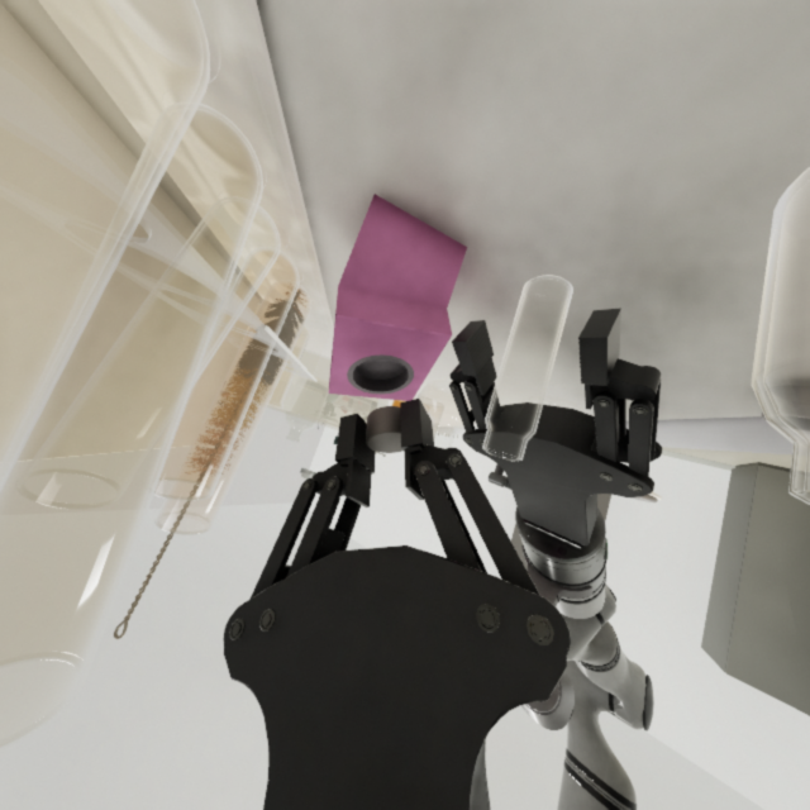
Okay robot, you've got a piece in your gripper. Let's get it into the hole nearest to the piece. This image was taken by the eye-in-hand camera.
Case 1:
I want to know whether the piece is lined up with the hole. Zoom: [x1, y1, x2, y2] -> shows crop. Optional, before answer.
[320, 340, 450, 470]
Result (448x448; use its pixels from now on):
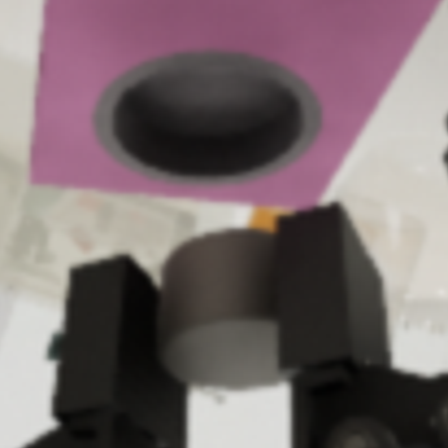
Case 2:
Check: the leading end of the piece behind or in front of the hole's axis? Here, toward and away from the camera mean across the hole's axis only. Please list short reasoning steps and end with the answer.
Leading end at x=240, y=270, hole at x=208, y=125
Gap along the axis ≈ 19.9 mm
Pushed straight in, it lands at x=235, y=139
Its miss has a component of 14.5 px away from the viewer
Scale that way ≈ 4.28 px/mm
Offset = 14.5 / 4.28 = 3.4 mm
Answer: behind
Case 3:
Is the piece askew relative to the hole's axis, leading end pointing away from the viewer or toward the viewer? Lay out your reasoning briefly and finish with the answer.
If it were straight, the piece would be seen about 63° from end-on
It's seen about 59° from end-on
Its tail end leans 63 - 59 = 4° toward the viewer, so its leading end points away from the viewer
Answer: away
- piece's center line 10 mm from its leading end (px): x=241, y=341
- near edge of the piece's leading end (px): x=240, y=224
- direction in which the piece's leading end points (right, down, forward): [-0.04, -0.83, 0.56]
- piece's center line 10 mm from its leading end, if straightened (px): x=243, y=344
